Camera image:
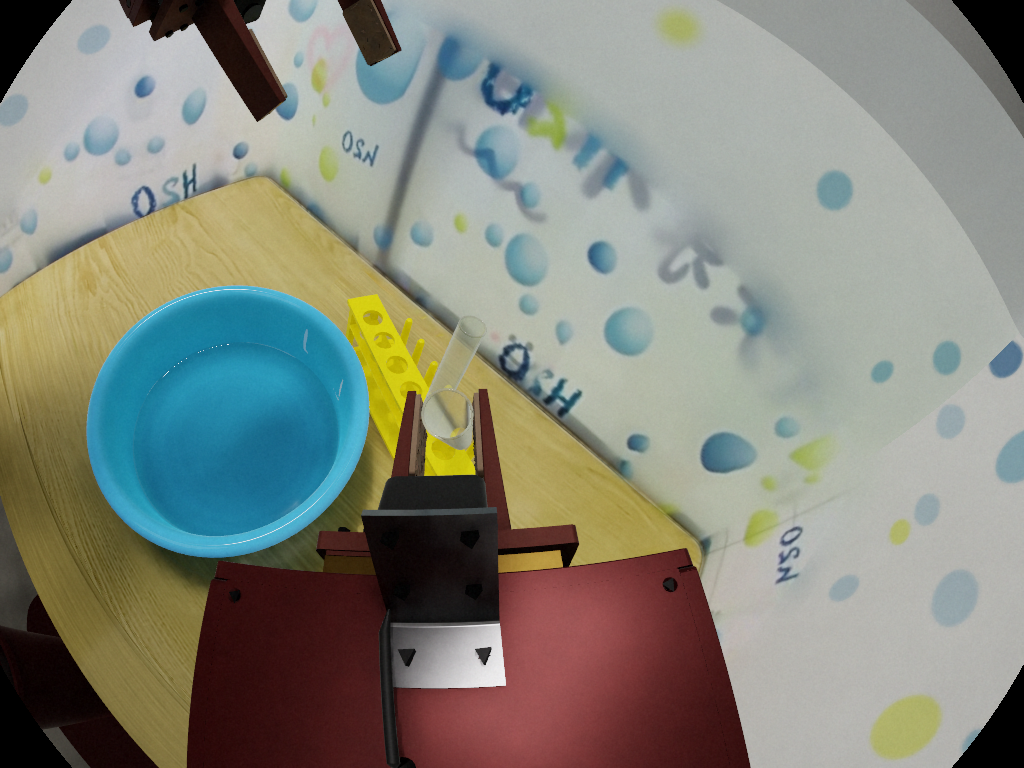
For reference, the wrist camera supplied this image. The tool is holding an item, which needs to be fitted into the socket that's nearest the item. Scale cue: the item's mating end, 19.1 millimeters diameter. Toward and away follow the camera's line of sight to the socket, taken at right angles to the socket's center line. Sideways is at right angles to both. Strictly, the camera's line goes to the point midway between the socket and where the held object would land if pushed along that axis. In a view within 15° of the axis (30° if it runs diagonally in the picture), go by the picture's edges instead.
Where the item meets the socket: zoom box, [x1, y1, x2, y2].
[400, 370, 500, 470]
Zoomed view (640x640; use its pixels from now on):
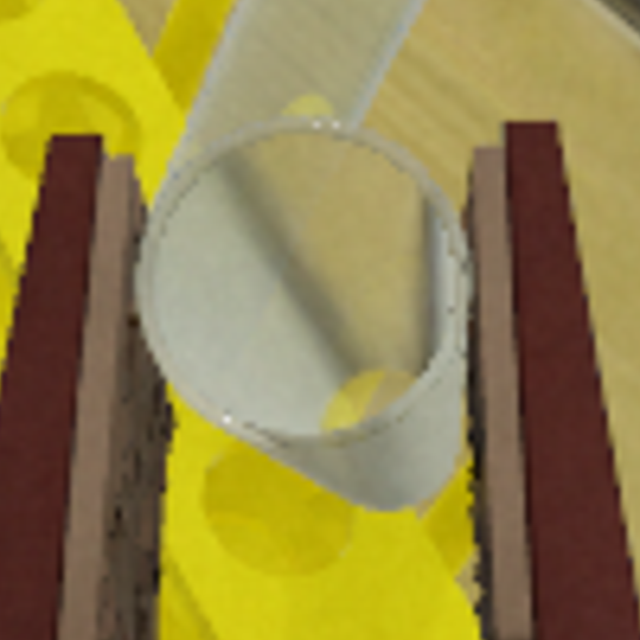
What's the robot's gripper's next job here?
Tilt the item's back end 3° right and 32° farther from the camera, pivoting on its bottom. Shift the item 0.8 cm left and 1.2 cm closer to the camera. Then guide it straight in.
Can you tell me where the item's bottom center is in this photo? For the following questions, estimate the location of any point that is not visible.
[386, 440]
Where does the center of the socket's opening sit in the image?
[279, 505]
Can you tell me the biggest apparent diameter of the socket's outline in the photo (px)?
161
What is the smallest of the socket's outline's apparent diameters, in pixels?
137
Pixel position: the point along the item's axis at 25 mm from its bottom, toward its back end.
[382, 431]
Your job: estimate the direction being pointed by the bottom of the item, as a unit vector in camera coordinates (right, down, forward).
[-0.10, 0.18, 0.98]
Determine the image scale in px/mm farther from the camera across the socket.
6.3
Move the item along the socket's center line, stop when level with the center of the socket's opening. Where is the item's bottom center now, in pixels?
[366, 472]
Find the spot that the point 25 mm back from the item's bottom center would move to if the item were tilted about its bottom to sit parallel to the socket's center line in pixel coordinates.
[445, 349]
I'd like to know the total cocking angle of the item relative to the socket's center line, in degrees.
32
